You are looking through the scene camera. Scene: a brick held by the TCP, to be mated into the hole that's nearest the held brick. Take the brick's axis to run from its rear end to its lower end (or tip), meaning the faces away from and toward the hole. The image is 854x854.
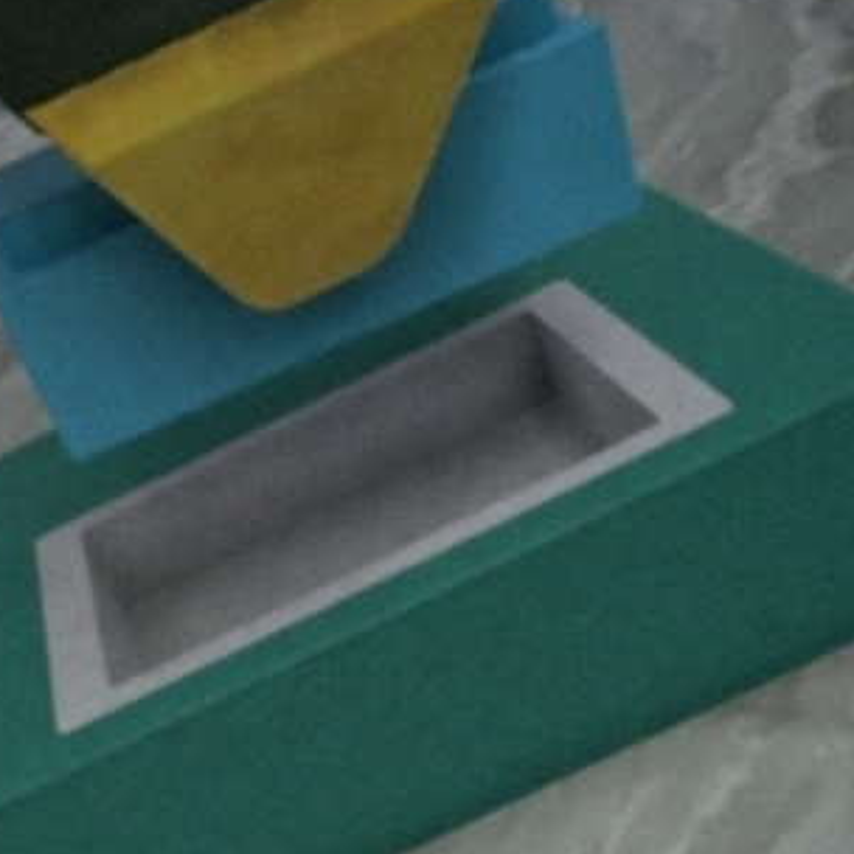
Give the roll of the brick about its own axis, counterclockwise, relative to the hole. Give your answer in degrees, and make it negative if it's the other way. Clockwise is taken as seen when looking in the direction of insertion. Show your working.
Across its lower end, its midline runs from (62,409) to (576,178)
Matched to the hole, that would run from (62,407) to (579,179)
So it's rolled about 1° counterclockwise
Answer: 1
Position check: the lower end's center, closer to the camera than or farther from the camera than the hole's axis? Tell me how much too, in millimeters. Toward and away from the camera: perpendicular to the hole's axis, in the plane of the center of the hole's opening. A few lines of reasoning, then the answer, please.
Lower end at (319,294), hole at (338,482)
Gap along the axis ≈ 22.1 mm
Pushed straight in, it lands at (382,446)
Its miss has a component of 15.4 px farther from the camera
Scale that way ≈ 4.41 px/mm
Offset = 15.4 / 4.41 = 3.5 mm
Answer: Farther, 3.5 mm
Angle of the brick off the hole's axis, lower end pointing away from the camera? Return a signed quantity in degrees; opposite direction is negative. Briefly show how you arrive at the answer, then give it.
If it were straight, the brick would be seen about 66° from end-on
It's seen about 69° from end-on
Its rear end leans 69 - 66 = 3° farther from the camera, so its lower end points closer to the camera
Answer: -3
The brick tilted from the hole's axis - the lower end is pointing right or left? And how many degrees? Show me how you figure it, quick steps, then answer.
Lower end at (319,294)
10 mm back along its center line: (289,212)
If it were straight, that would be at (286,215)
The difference has a component of 4.4 px right
At about 9.3 px/mm, that's 4.4 / 9.3 = 0.5 mm
Its rear end leans asin(0.5 / 10) = 3° that way, so its lower end points left
Answer: Left, 3 degrees
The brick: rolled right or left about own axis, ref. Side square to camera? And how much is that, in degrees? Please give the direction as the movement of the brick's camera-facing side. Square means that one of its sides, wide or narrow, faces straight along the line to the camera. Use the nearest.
Right, 9 degrees
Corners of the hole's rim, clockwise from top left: (80,531), (529,309), (663,421), (109,690)
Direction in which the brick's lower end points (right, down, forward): [0.36, 0.80, 0.48]
